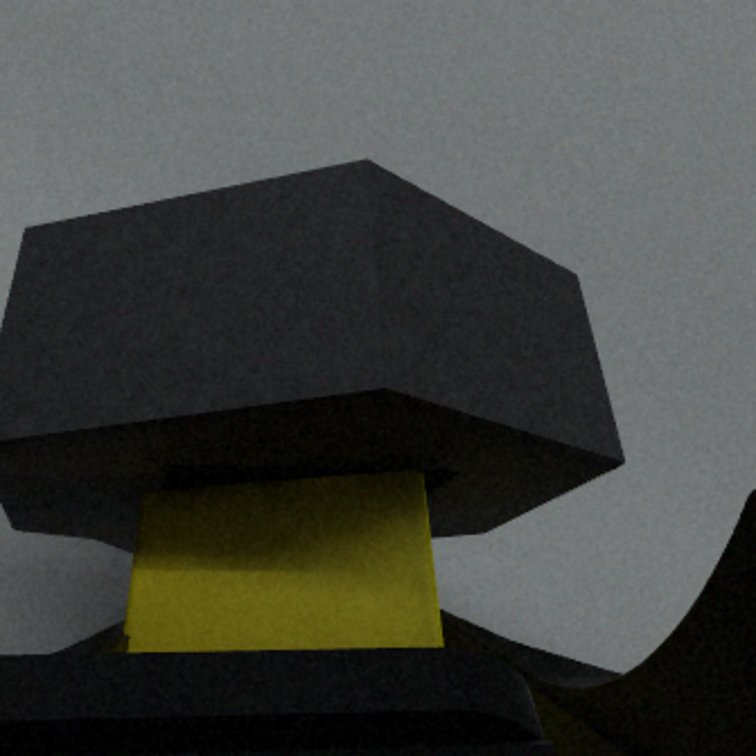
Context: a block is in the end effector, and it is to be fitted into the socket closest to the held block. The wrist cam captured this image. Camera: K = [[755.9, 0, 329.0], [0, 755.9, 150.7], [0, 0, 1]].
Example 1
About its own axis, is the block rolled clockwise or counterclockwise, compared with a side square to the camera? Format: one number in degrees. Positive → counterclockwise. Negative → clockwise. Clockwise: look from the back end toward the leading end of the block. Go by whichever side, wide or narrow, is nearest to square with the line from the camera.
+6
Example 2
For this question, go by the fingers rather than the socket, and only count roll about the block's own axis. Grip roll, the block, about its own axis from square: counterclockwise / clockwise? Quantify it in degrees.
8° counterclockwise
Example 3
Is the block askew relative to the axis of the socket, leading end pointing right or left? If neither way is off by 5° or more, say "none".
none
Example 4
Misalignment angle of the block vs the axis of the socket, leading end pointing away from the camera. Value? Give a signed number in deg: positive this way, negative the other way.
+8
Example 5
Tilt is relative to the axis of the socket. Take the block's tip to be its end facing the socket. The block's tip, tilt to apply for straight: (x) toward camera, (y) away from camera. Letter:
x
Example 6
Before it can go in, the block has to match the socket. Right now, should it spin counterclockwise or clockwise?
clockwise
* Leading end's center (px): [296, 524]
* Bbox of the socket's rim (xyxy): [152, 463, 462, 528]
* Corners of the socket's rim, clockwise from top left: [168, 463], [462, 471], [379, 528], [152, 526]
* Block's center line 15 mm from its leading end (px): [297, 612]
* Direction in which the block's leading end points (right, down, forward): [-0.04, -0.71, 0.70]
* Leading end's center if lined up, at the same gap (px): [292, 524]
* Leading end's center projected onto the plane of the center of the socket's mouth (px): [296, 502]
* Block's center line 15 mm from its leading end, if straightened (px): [297, 614]
